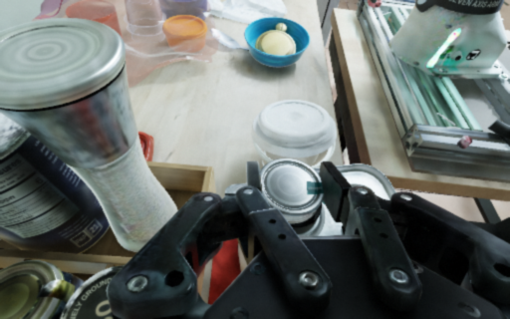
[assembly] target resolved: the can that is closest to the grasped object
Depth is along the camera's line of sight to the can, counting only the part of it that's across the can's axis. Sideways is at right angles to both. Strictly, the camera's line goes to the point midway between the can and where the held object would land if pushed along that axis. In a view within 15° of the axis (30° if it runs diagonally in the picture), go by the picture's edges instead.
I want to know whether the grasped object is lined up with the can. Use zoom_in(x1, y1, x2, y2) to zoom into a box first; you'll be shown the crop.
zoom_in(220, 140, 350, 270)
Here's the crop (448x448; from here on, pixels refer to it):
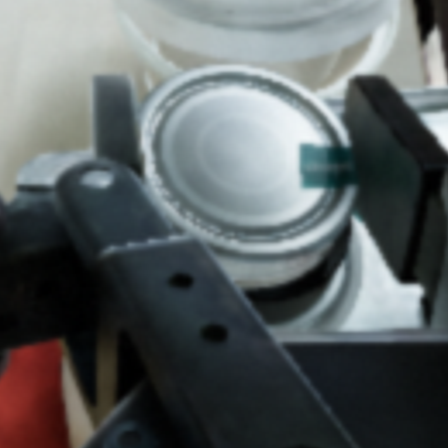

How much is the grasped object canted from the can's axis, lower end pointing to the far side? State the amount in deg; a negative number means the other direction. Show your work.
Lower end at (230, 189)
10 mm back along its center line: (241, 161)
If it were straight, that would be at (240, 162)
The difference has a component of 2.0 px to the far side
At about 4.52 px/mm, that's 2.0 / 4.52 = 0.4 mm
Its upper end leans asin(0.4 / 10) = 2° that way, so its lower end points to the near side
=> -2

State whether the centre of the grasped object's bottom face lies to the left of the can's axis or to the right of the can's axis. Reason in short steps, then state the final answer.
Lower end at (230, 189), can at (254, 208)
Gap along the axis ≈ 3.0 mm
Pushed straight on, it lands at (228, 197)
Its miss has a component of 28.8 px left
Scale that way ≈ 5.22 px/mm
Offset = 28.8 / 5.22 = 5.5 mm
=> left
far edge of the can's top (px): (283, 134)
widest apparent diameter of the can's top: 202 px
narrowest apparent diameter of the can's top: 168 px
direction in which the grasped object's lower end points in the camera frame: [-0.10, 0.63, 0.77]
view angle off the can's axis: 31°
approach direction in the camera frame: [-0.08, 0.60, 0.79]
